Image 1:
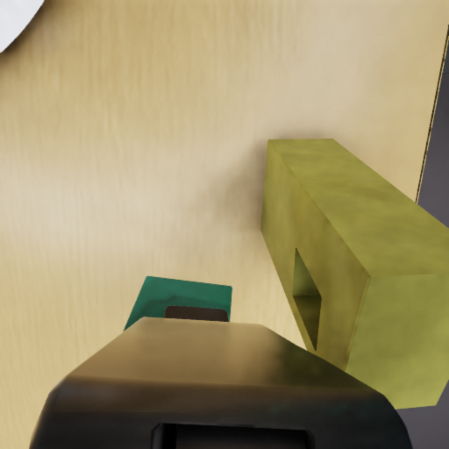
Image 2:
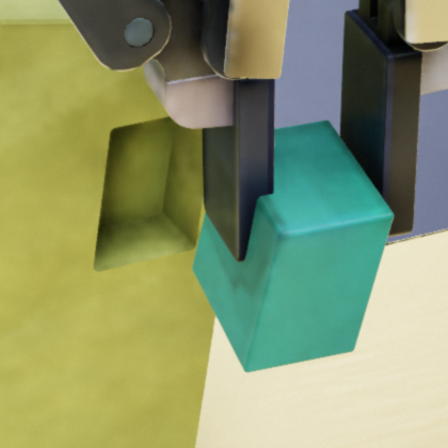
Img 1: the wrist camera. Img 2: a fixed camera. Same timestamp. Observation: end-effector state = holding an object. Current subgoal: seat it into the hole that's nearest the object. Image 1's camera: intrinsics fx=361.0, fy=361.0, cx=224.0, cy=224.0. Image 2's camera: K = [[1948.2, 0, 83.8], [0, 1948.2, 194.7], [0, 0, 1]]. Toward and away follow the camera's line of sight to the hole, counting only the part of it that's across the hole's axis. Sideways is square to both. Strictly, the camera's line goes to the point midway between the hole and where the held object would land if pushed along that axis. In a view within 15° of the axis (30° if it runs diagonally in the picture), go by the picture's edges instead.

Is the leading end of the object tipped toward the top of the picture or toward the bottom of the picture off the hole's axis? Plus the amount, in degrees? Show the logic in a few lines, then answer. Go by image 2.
Leading end at (258, 194)
30 mm back along its center line: (315, 285)
If it were straight, that would be at (330, 260)
The difference has a component of 28.7 px toward the bottom of the picture
At about 5.53 px/mm, that's 28.7 / 5.53 = 5.2 mm
Its rear end leans asin(5.2 / 30) = 10° that way, so its leading end points toward the top of the picture
Final answer: up, 10°
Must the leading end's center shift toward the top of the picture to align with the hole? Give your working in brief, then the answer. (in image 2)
Leading end at (258, 194), hole at (154, 190)
Gap along the axis ≈ 32.3 mm
Pushed straight in, it lands at (191, 133)
Its miss has a component of 67.2 px toward the top of the picture
Scale that way ≈ 4.81 px/mm
Offset = 67.2 / 4.81 = 14.0 mm
Final answer: no
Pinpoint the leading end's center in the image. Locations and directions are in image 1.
(227, 337)
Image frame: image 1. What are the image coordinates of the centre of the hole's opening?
(305, 295)
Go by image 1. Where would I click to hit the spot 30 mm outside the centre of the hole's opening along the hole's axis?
(230, 300)
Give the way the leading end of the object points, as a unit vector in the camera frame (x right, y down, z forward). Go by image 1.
[0.99, 0.11, -0.02]
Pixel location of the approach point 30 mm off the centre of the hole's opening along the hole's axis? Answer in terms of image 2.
(213, 250)
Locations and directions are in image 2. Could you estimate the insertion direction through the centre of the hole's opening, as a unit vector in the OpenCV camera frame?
[-0.36, -0.40, 0.85]
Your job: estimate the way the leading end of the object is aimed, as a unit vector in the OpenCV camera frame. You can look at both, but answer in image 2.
[-0.27, -0.55, 0.79]
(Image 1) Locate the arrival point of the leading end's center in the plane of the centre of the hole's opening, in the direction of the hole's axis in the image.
(312, 332)
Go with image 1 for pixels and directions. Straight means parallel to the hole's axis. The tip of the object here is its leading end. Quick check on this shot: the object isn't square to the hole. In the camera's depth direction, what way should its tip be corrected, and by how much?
Away from the camera, 5°
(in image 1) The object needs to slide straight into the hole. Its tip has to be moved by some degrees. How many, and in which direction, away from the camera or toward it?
5 degrees, away from the camera.
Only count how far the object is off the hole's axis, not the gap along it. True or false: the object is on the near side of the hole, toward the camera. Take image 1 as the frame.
True
